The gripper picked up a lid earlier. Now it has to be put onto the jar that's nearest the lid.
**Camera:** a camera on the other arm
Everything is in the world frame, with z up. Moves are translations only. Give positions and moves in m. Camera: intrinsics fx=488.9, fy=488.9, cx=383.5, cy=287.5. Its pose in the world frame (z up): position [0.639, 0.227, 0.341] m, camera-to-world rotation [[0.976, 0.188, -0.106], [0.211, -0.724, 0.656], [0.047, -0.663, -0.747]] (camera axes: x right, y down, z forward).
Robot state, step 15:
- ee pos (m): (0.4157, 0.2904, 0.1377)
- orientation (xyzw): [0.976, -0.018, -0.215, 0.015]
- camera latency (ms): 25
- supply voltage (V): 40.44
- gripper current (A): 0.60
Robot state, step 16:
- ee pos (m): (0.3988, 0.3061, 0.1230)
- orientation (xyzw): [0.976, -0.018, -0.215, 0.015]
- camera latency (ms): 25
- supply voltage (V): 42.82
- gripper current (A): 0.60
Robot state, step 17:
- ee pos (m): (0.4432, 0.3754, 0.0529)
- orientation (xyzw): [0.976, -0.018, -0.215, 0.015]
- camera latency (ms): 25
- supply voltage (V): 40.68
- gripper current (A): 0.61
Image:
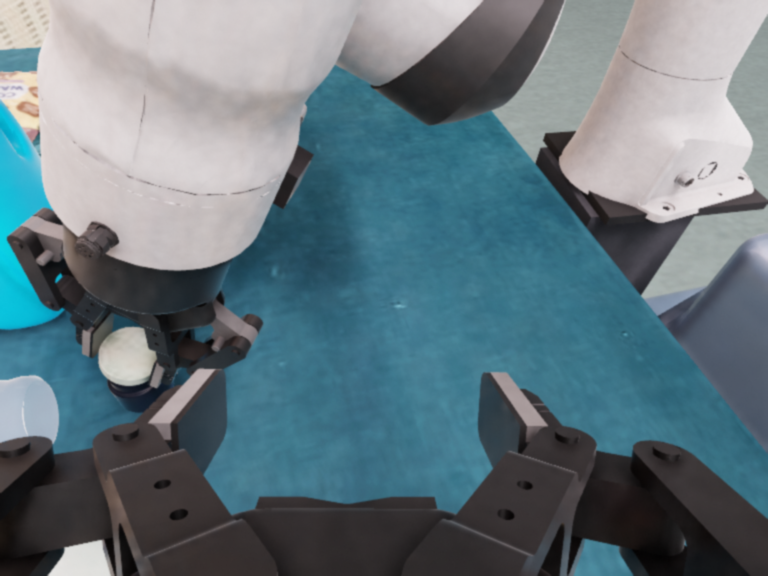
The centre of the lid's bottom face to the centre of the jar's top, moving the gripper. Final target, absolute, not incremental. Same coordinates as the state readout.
(0.4400, 0.3754, 0.0431)
